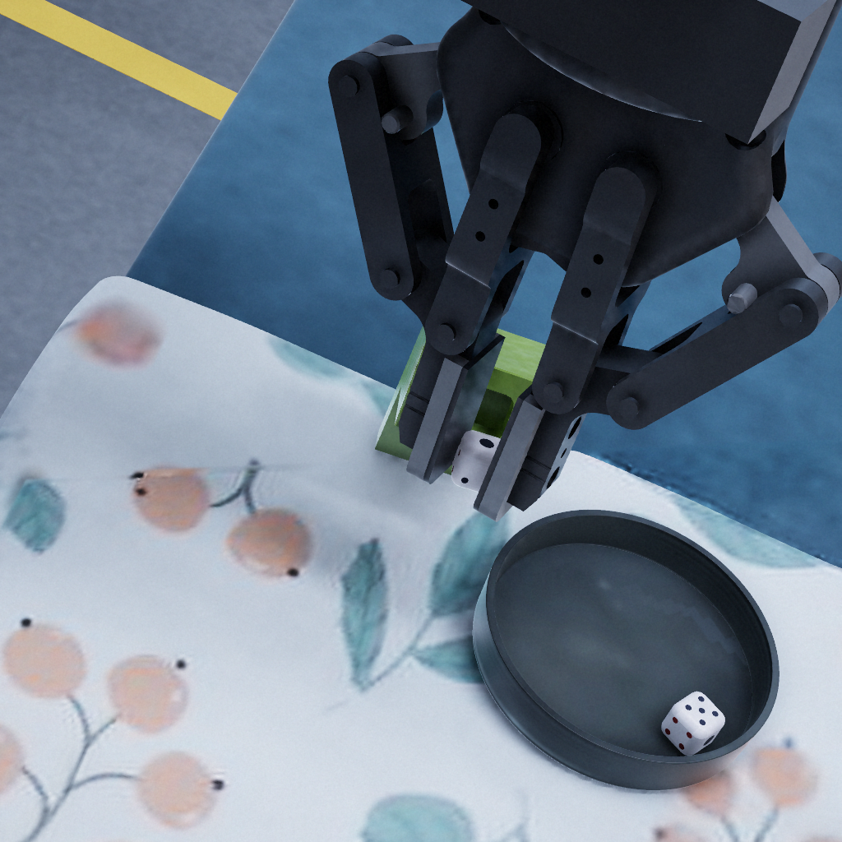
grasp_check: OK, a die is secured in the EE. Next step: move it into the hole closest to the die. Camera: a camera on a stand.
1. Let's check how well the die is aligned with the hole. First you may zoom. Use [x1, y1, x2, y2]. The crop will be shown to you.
[400, 380, 550, 530]
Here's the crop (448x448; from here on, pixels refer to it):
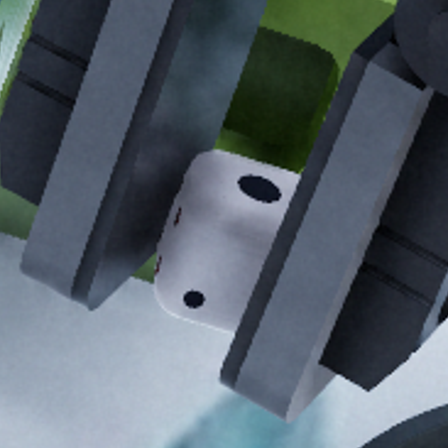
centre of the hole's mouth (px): [248, 97]
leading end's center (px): [239, 206]
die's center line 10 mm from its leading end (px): [234, 269]
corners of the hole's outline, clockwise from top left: [199, 5], [349, 55], [296, 189], [147, 139]
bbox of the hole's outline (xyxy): [147, 5, 349, 189]
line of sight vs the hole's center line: 25 degrees
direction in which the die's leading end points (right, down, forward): [0.06, -0.52, 0.85]
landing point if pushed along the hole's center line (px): [247, 123]

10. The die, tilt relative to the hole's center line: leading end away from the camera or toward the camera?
toward

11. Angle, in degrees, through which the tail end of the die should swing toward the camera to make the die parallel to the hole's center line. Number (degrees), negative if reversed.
6

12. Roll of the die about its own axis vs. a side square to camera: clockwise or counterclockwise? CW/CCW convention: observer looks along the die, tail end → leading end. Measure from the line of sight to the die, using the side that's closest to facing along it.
clockwise

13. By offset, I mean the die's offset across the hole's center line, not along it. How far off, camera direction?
2.5 mm too far from the camera.
